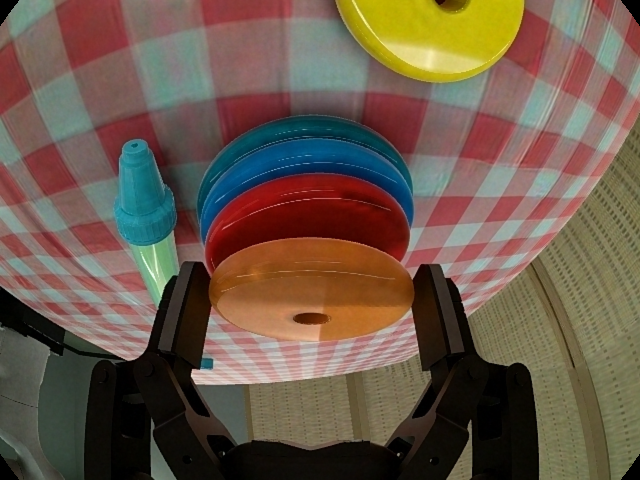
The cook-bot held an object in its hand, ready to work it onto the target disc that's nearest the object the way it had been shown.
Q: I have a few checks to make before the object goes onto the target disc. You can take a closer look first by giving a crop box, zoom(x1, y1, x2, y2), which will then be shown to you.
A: zoom(170, 50, 520, 400)
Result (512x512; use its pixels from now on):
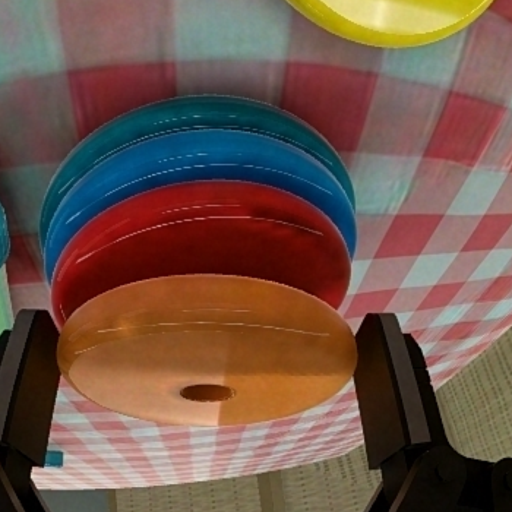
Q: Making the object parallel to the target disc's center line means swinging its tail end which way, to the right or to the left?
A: Right
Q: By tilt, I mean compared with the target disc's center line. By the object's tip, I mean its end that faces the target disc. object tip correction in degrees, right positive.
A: -7.6
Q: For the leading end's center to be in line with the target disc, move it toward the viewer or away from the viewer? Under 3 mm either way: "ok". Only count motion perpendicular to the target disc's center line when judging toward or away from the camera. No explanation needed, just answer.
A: ok
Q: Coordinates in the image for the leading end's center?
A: [207, 353]
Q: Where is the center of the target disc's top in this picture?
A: [206, 321]
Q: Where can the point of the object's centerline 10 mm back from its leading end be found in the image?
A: [206, 384]
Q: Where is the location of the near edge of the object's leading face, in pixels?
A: [194, 269]
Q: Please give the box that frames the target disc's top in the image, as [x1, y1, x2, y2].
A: [56, 213, 349, 378]
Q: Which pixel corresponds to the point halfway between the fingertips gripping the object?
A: [207, 315]
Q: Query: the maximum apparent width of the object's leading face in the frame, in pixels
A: 279 px
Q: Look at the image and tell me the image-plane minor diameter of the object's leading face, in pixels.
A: 128 px
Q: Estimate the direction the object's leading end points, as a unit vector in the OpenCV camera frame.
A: [-0.01, -0.81, 0.59]
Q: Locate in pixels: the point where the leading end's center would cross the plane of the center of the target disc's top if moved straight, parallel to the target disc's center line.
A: [202, 323]
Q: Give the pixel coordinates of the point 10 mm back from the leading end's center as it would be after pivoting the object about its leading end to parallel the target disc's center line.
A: [211, 384]
